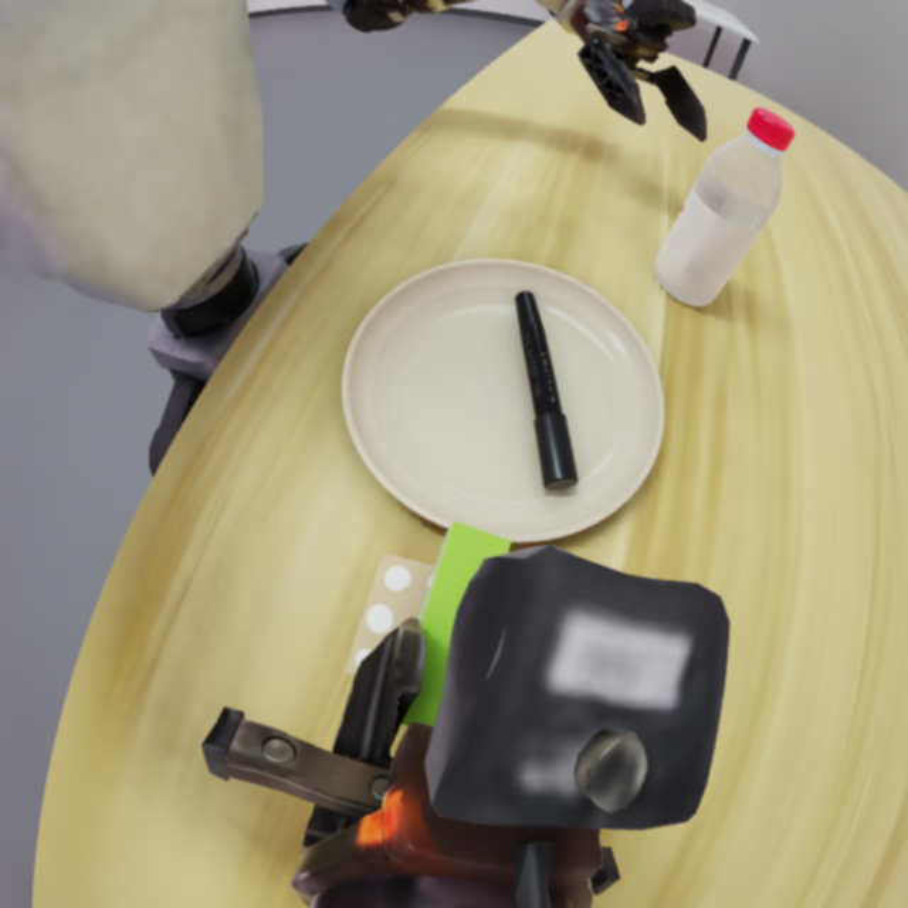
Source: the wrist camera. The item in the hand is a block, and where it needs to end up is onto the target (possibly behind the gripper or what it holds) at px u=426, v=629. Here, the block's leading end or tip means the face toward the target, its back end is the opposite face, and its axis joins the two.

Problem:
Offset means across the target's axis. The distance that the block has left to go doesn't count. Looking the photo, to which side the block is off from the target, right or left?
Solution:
Right

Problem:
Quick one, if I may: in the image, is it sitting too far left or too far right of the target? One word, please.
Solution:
right

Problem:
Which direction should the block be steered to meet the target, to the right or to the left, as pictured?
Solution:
It should be steered to the left.

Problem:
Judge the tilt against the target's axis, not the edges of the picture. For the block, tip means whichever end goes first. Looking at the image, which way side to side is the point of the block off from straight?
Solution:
Left

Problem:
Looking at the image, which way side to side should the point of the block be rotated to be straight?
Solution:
Right
